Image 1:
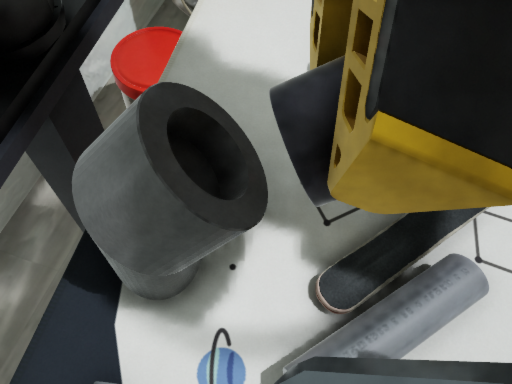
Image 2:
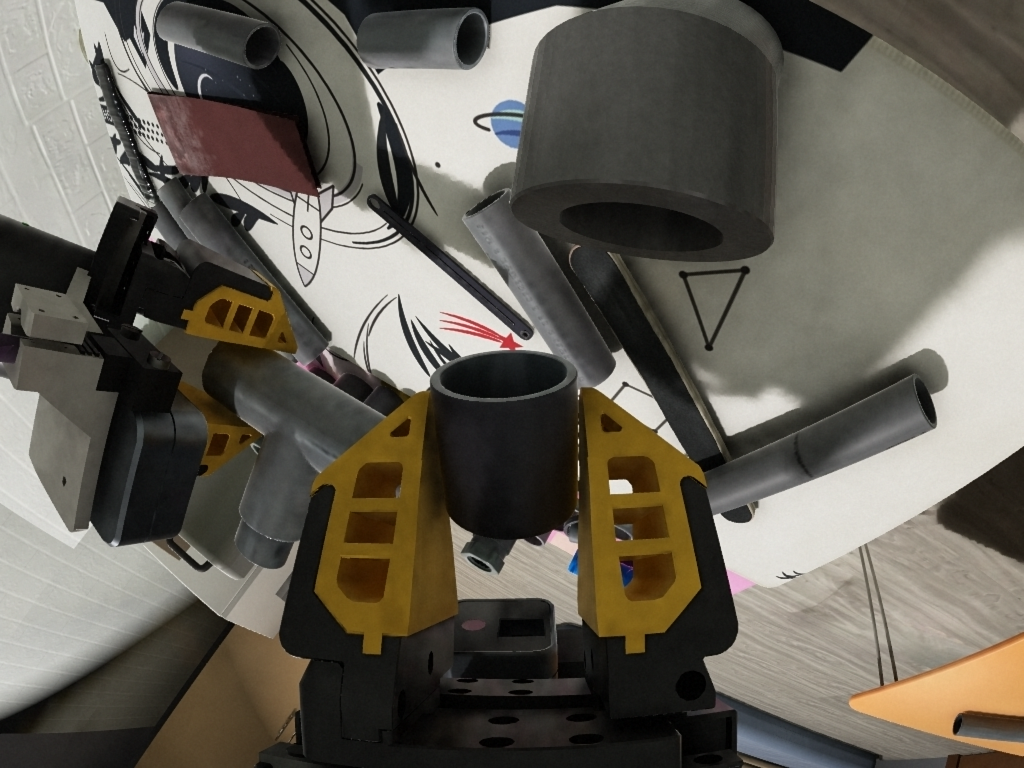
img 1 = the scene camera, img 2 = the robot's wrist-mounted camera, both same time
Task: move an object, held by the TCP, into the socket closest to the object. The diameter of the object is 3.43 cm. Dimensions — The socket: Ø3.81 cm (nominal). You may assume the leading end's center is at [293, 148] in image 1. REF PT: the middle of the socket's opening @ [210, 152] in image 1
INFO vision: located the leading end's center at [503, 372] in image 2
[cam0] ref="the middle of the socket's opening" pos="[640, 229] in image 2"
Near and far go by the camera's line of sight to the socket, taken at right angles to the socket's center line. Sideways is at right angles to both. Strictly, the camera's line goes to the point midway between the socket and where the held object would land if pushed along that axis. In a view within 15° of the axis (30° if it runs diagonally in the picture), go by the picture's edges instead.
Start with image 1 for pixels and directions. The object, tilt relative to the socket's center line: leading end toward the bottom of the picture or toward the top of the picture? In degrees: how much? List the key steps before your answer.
Leading end at [293, 148]
10 mm back along its center line: [328, 134]
If it were straight, that would be at [323, 127]
The difference has a component of 9.0 px toward the bottom of the picture
At about 3.81 px/mm, that's 9.0 / 3.81 = 2.4 mm
Its tail end leans asin(2.4 / 10) = 14° that way, so its leading end points toward the top of the picture
Final answer: 14° up
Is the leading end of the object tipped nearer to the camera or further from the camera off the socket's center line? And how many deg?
17° nearer
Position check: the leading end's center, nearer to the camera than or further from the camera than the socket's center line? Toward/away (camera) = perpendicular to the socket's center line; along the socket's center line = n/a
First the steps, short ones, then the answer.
Image 1: leading end at [293, 148], socket at [210, 152]
Image 2: leading end at [503, 372], socket at [640, 229]
Let g be the gap along the axis, d the offset away from image 1's camera, and s the offset downward in image 1
s ≈ 14.0 mm
In image 1 it looks 18.4 mm out along the axis: 0.84 g + 0.54 d - 0.03 s = 18.4
In image 2 it looks -26.8 mm across the axis (right is positive): 0.85 d - 0.52 s = -26.8
Solving: g = 37.2 mm, d = -23.0 mm
Final answer: nearer
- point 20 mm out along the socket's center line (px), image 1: [250, 121]
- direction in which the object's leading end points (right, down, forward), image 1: [-0.91, 0.35, 0.22]
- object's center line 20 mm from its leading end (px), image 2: [508, 448]
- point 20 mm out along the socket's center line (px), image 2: [629, 315]
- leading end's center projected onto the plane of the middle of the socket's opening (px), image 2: [526, 216]
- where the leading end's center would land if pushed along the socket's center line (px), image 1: [203, 209]
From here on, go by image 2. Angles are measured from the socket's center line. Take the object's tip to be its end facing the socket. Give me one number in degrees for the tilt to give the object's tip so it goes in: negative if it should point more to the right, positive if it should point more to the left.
-9°
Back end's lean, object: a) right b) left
a
